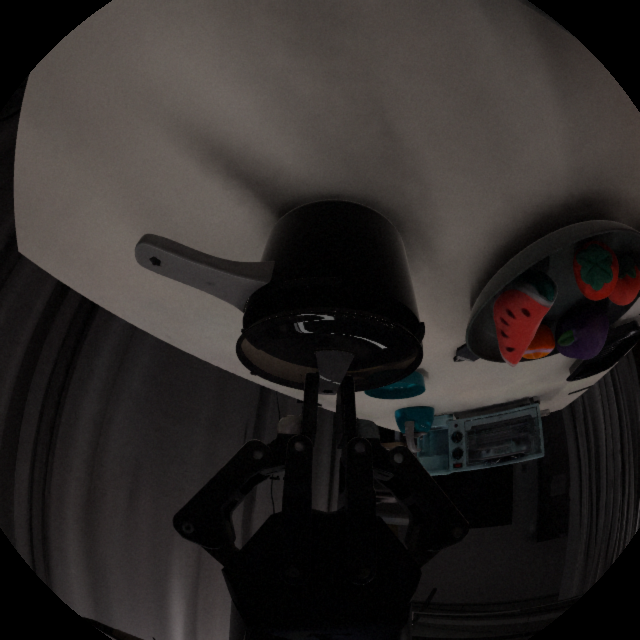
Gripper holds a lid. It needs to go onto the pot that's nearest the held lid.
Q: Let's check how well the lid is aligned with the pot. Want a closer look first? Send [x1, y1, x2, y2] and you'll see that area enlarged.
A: [180, 130, 530, 480]
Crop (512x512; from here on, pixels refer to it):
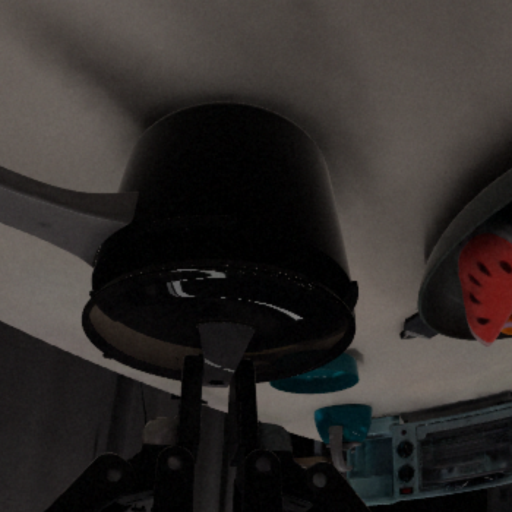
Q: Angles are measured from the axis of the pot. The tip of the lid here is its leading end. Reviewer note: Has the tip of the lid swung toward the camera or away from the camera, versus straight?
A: The tip has swung 2° away from the camera.
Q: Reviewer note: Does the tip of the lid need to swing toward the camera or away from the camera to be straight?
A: The tip needs to swing 2° toward the camera.
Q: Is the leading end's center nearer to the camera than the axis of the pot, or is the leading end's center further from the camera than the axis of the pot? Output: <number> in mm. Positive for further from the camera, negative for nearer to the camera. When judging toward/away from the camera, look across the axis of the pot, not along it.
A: -0.4
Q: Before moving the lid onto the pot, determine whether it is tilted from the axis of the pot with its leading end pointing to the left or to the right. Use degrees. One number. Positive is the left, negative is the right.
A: 1
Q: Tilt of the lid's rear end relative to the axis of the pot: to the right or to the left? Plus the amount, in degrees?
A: right, 1 deg
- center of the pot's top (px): (221, 307)
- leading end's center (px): (218, 334)
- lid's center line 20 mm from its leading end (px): (216, 379)
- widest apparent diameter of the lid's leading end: 258 px
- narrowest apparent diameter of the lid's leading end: 115 px
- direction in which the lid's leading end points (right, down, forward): [0.05, -0.84, 0.54]
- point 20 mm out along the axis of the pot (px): (218, 350)
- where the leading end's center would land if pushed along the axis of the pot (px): (219, 306)
